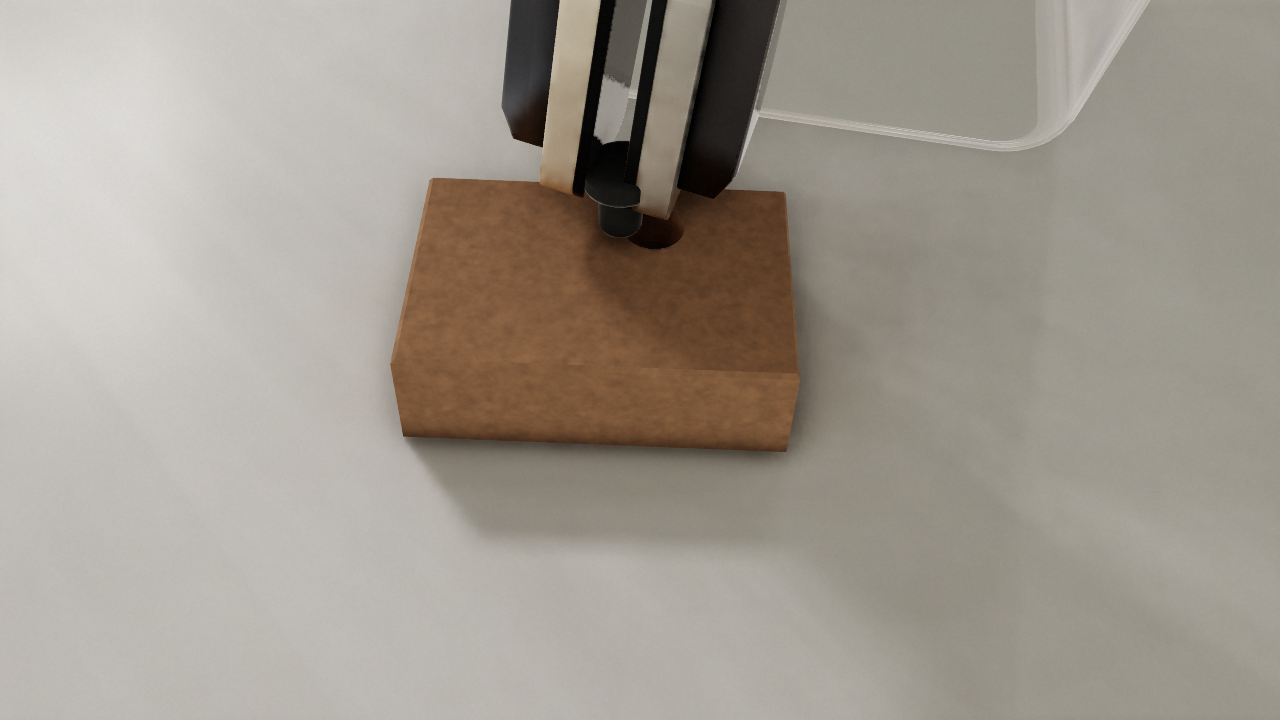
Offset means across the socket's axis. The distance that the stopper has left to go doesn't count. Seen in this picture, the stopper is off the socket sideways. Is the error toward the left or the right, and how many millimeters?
Toward the left, 4.6 mm
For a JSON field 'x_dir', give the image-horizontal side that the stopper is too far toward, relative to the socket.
left
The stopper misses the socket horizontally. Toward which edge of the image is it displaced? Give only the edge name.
left
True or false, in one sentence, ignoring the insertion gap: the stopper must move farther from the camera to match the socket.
True, it must move farther from the camera.
